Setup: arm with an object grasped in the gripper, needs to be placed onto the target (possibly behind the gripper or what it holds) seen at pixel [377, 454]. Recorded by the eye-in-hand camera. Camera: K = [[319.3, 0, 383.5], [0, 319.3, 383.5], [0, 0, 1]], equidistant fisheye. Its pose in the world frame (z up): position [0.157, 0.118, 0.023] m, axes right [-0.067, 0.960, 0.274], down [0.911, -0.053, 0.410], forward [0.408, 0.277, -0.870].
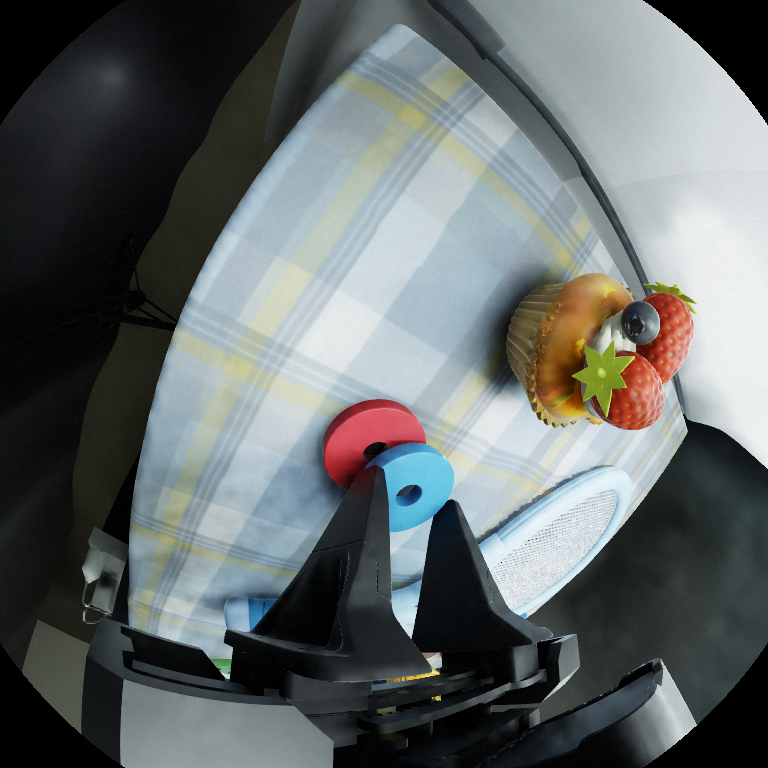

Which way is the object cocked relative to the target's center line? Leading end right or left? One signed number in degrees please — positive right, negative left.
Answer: -4.6
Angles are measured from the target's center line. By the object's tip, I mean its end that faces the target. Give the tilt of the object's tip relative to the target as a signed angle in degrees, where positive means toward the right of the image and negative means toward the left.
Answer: -4.6°
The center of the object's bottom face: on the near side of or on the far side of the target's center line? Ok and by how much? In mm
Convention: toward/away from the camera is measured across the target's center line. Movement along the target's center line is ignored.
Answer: Far side, 17.8 mm
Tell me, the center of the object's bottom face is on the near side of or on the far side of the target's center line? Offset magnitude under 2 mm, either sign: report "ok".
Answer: Far side
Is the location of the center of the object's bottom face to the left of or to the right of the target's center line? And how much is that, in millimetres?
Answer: Right, 4.1 mm
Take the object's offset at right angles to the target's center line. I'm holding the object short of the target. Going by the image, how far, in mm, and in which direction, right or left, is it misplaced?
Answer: 4.1 mm, right
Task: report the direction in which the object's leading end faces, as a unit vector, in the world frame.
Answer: [0.05, -0.06, -1.00]
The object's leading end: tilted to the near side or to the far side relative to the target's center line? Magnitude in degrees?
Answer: Far side, 1.3°
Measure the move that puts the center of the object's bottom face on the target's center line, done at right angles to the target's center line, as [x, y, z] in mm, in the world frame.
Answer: [-14.8, -10.7, 0.0]
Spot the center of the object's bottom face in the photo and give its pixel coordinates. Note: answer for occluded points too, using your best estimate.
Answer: (401, 485)
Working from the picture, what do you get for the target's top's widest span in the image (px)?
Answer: 106 px
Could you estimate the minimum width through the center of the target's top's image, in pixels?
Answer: 81 px
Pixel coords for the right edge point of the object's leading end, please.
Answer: (445, 461)
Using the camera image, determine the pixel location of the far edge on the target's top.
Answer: (393, 487)
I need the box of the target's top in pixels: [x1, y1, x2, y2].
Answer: [323, 407, 426, 493]
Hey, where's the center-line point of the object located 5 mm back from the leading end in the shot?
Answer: (406, 492)
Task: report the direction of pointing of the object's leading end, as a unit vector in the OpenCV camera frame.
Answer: [-0.34, -0.36, 0.87]
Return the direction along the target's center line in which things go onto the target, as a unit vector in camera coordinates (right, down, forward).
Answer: [-0.27, -0.41, 0.87]
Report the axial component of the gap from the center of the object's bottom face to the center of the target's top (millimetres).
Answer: 5.0 mm
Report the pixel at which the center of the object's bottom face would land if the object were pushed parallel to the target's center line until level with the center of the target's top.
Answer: (398, 477)
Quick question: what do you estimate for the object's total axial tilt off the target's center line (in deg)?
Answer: 4.7°
